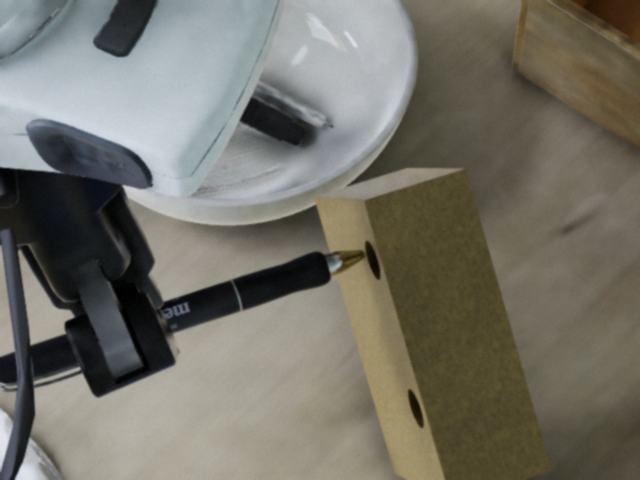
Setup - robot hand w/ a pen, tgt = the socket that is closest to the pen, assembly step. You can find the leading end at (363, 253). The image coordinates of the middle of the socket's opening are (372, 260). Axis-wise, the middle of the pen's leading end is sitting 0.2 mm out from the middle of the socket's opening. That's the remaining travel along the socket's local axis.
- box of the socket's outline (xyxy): [365, 240, 380, 280]
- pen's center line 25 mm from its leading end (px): (295, 276)
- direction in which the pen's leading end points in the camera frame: [0.93, -0.30, 0.19]
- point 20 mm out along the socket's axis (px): (317, 277)
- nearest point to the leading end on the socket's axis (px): (372, 260)
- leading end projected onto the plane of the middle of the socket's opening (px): (364, 253)
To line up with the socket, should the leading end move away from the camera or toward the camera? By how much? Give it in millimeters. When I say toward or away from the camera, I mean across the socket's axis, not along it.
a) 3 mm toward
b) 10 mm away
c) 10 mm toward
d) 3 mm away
c
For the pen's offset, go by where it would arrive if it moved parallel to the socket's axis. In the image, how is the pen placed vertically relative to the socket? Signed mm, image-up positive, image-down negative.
+3 mm
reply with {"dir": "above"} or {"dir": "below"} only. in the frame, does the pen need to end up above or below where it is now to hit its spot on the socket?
{"dir": "below"}
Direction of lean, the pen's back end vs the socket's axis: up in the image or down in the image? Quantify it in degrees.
1° down
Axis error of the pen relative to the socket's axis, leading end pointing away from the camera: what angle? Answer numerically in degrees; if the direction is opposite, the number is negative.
-1
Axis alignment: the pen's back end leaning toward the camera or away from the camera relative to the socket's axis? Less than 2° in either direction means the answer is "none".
none
